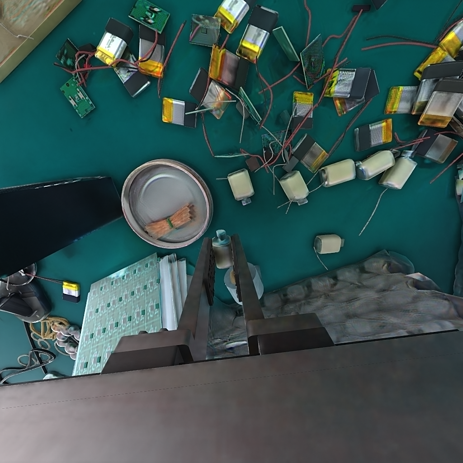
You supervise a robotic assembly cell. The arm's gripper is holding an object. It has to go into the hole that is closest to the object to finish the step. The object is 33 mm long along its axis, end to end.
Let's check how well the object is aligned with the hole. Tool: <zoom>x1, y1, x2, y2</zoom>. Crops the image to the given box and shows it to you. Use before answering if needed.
<zoom>190, 200, 290, 300</zoom>
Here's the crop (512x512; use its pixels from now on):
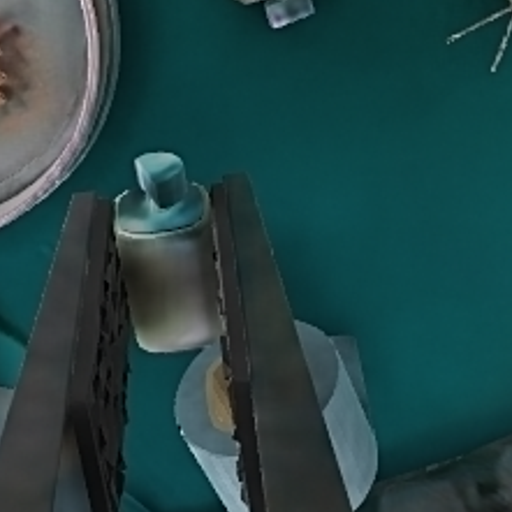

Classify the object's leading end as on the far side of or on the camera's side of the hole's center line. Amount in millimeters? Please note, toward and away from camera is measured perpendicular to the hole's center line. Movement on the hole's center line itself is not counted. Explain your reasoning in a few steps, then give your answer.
Leading end at (181, 327), hole at (255, 382)
Gap along the axis ≈ 21.6 mm
Pushed straight in, it lands at (225, 407)
Its miss has a component of 7.2 px towards the camera
Scale that way ≈ 3.91 px/mm
Offset = 7.2 / 3.91 = 1.8 mm
So: 1.8 mm to the camera's side
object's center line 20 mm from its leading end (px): (165, 233)
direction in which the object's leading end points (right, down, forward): [0.11, 0.85, 0.52]
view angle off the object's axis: 49°
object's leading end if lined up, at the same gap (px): (213, 301)
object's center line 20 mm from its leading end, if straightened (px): (134, 242)
